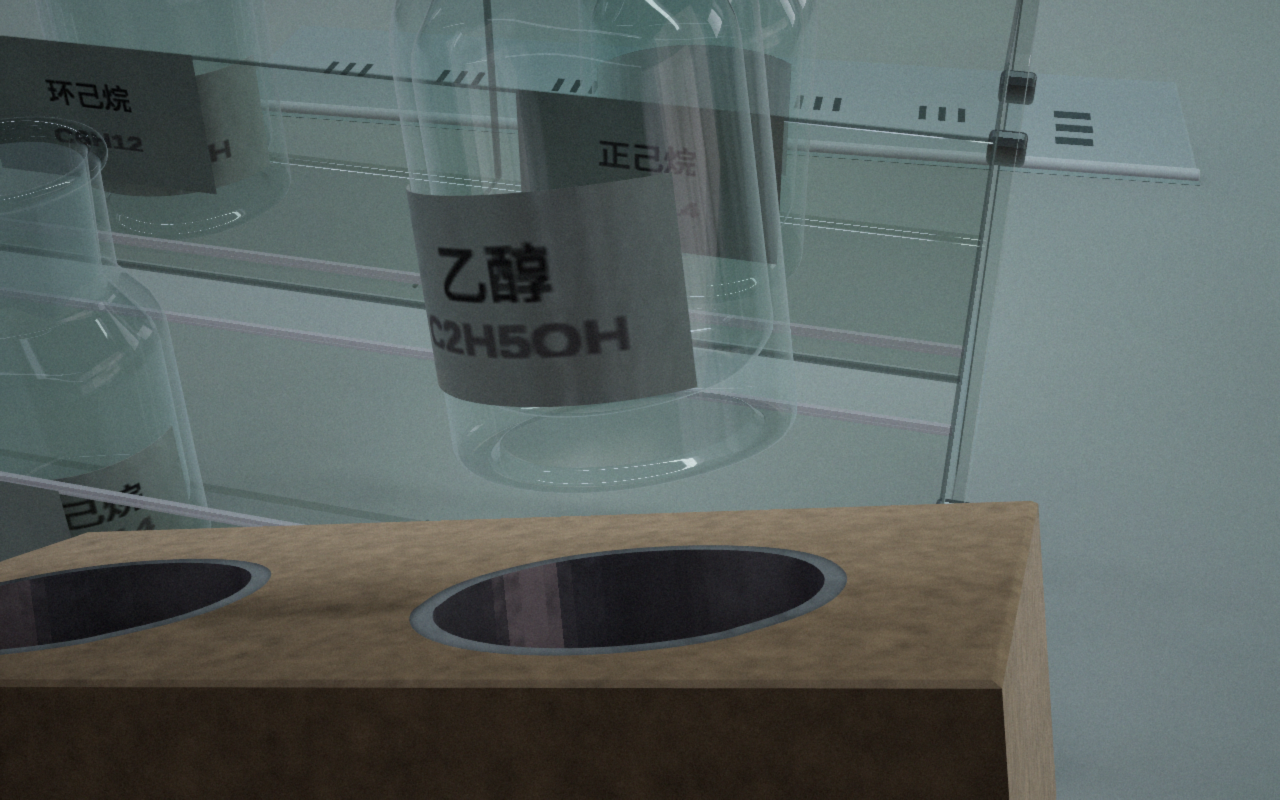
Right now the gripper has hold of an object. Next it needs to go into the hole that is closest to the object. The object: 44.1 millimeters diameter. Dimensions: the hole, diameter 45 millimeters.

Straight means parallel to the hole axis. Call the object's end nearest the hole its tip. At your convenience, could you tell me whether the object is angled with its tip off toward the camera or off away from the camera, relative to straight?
Away
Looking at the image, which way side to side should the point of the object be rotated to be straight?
Left
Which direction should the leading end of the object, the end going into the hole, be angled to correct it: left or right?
left
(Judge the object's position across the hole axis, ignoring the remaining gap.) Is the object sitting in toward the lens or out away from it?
out
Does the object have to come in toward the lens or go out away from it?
in
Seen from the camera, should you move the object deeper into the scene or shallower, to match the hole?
Shallower
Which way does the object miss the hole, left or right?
right
